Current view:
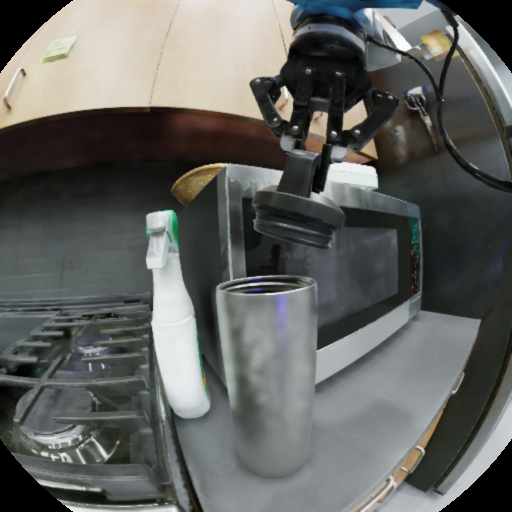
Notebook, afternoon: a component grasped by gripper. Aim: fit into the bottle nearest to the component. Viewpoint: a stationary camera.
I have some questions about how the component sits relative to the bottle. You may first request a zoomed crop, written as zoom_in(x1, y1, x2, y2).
zoom_in(170, 110, 410, 350)
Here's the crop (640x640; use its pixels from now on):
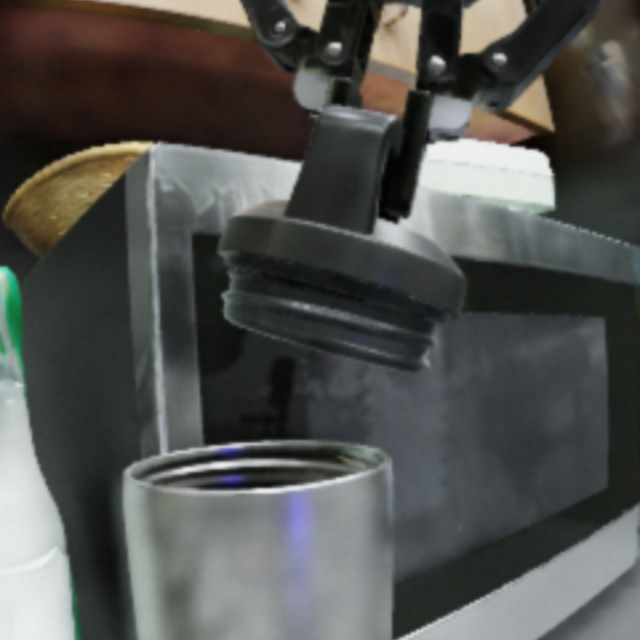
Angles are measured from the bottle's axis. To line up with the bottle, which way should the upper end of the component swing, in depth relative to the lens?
Away from the lens
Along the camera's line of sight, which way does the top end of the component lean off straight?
Toward the camera
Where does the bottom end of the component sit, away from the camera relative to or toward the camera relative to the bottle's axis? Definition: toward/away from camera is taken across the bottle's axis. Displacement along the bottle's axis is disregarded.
Away
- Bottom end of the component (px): (322, 346)
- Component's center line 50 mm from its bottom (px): (363, 189)
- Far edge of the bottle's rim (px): (262, 443)
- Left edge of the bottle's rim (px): (133, 466)
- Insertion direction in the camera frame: [0.06, 1.00, 0.04]
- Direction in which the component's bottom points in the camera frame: [-0.25, 0.96, 0.15]
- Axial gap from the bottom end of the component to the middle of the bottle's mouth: 31.0 mm
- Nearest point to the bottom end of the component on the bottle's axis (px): (250, 350)
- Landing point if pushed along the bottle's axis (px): (327, 448)
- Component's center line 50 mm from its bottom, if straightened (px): (309, 186)
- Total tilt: 19 degrees
